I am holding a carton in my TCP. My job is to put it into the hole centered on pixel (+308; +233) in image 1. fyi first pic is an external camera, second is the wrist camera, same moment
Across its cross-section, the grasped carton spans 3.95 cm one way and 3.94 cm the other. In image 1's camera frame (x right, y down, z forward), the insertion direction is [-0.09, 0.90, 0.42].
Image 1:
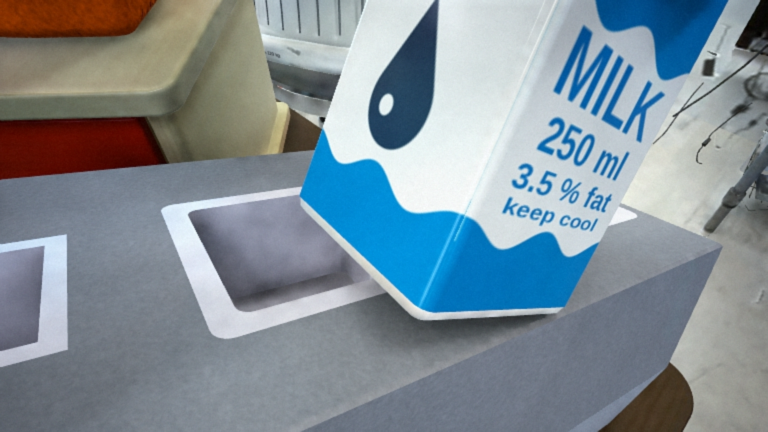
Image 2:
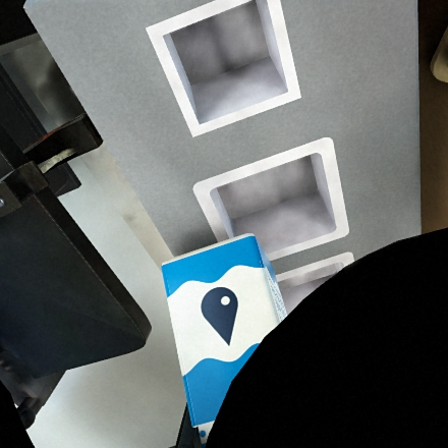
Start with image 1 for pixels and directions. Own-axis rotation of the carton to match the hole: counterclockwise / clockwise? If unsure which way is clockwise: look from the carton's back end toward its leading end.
Clockwise

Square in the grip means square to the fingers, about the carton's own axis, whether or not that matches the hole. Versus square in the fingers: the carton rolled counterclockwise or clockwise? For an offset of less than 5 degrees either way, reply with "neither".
neither

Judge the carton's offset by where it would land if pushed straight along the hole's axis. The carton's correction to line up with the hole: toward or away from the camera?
Away

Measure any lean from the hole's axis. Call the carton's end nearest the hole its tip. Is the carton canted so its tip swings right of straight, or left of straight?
Left

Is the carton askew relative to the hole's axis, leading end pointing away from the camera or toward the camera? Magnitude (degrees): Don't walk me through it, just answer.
Toward, 9 degrees

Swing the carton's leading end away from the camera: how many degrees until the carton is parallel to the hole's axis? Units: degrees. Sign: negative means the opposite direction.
9
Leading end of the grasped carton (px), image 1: (425, 262)
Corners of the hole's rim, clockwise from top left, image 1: (185, 211), (348, 187), (444, 258), (239, 315)
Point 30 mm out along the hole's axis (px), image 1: (310, 103)
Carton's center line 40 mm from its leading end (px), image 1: (516, 52)
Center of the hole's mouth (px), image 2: (277, 212)
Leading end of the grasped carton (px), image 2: (218, 261)
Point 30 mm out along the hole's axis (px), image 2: (295, 265)
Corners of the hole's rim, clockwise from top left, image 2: (207, 190), (320, 150), (337, 230), (240, 262)
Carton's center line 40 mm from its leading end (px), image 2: (241, 353)
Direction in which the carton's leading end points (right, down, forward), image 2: [-0.23, -0.87, 0.44]
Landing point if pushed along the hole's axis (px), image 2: (216, 251)
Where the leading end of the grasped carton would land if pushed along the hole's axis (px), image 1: (421, 289)
